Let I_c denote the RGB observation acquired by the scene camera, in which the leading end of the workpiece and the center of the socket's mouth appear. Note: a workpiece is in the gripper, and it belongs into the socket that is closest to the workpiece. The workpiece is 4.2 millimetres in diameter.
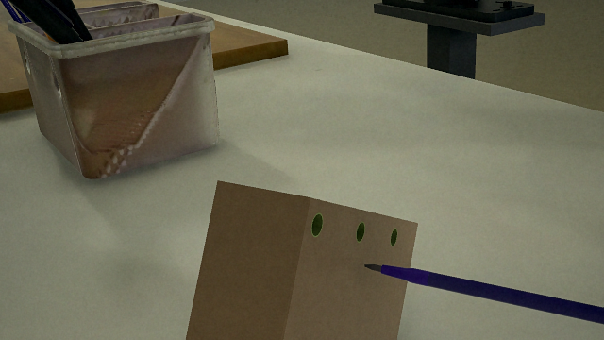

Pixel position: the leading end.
(364, 265)
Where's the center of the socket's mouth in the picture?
(360, 232)
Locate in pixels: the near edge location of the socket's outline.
(356, 231)
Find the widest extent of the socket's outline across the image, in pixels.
19 px
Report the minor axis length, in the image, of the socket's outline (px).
8 px
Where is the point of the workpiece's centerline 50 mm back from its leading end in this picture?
(545, 303)
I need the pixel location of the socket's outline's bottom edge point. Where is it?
(358, 241)
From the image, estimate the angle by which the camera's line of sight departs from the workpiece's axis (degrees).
68.6°
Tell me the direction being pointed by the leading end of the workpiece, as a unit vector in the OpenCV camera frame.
[-0.87, -0.13, 0.47]
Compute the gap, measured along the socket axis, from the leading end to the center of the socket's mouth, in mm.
3.3 mm
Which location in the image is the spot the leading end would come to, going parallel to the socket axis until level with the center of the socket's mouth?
(354, 263)
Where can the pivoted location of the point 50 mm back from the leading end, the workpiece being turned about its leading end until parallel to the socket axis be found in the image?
(544, 306)
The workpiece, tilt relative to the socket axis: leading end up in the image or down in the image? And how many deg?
down, 0.9°
